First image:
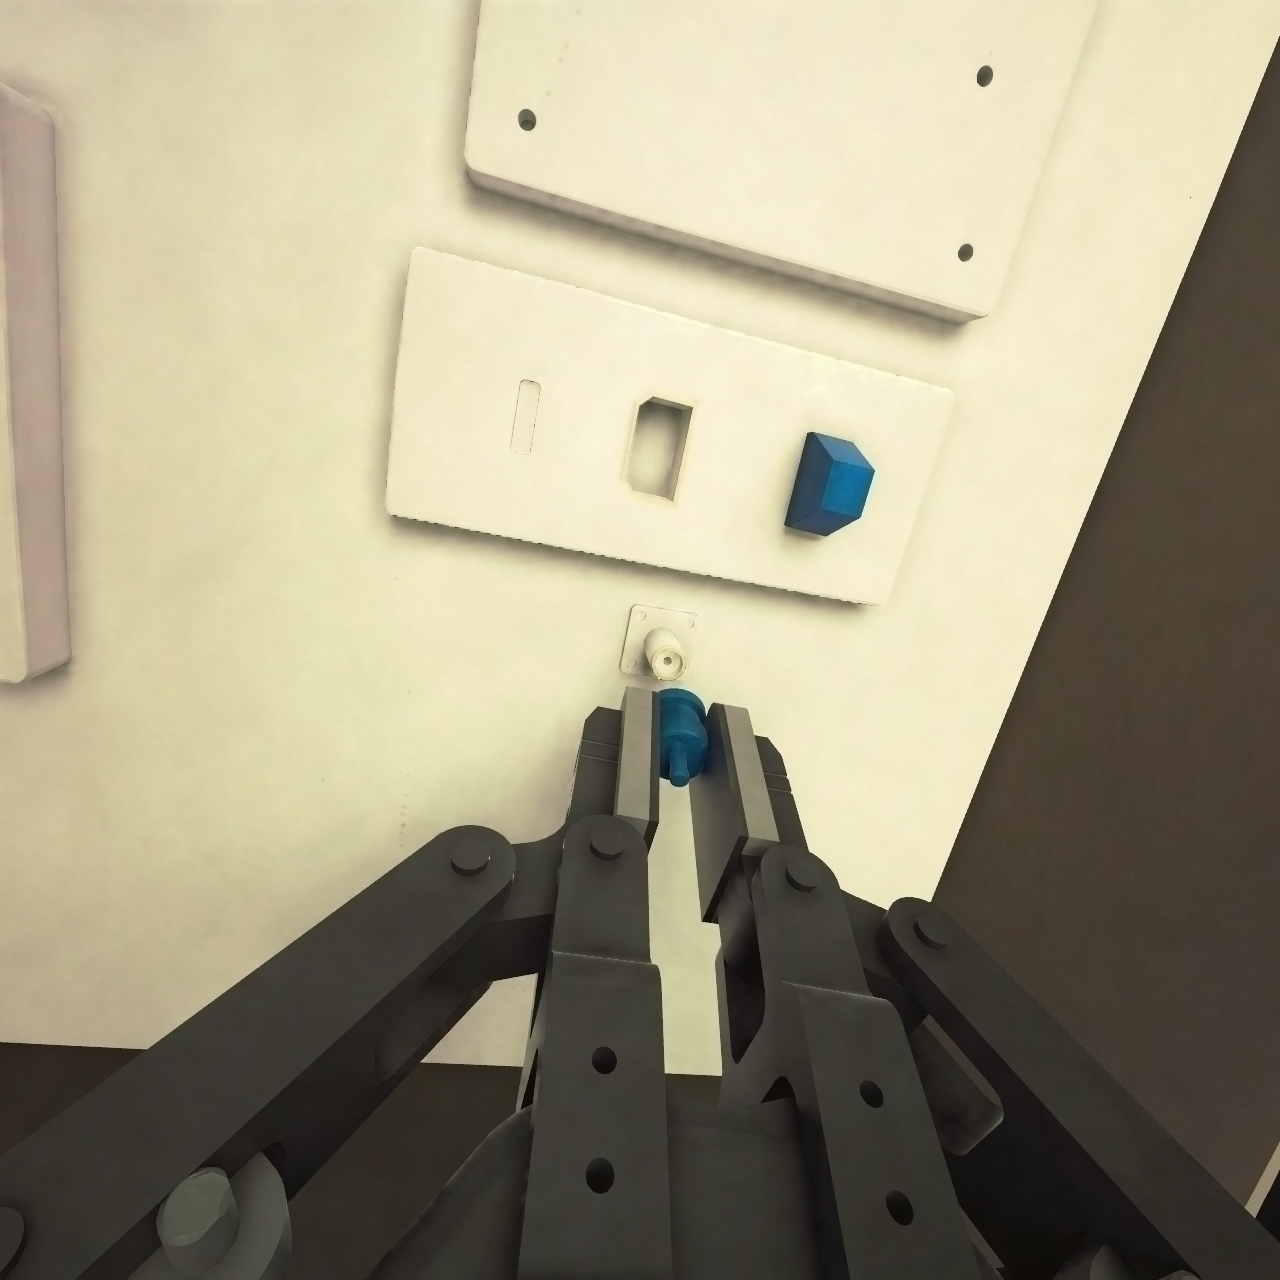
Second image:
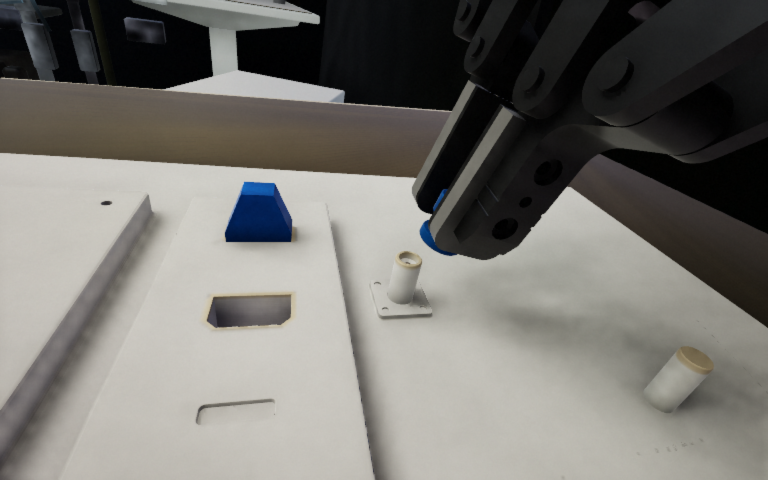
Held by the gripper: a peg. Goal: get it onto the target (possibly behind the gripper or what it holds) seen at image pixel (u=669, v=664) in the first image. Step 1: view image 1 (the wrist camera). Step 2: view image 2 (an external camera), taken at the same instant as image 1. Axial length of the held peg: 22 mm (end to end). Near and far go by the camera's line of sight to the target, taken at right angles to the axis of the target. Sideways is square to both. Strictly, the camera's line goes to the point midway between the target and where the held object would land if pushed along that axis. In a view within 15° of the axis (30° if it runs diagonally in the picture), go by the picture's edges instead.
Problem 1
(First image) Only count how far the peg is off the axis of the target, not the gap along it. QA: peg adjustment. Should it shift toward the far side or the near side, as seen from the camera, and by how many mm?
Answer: Near side, 9.0 mm

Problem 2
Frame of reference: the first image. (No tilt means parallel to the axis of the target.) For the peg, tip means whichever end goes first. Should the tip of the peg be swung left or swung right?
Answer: It should be swung left.

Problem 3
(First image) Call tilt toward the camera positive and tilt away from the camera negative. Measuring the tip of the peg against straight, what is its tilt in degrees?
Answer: +9°

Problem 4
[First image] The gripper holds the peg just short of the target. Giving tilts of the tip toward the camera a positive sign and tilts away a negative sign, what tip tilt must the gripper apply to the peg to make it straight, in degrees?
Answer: -9°

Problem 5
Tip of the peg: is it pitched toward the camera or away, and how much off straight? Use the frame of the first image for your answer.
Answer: Toward, 9°
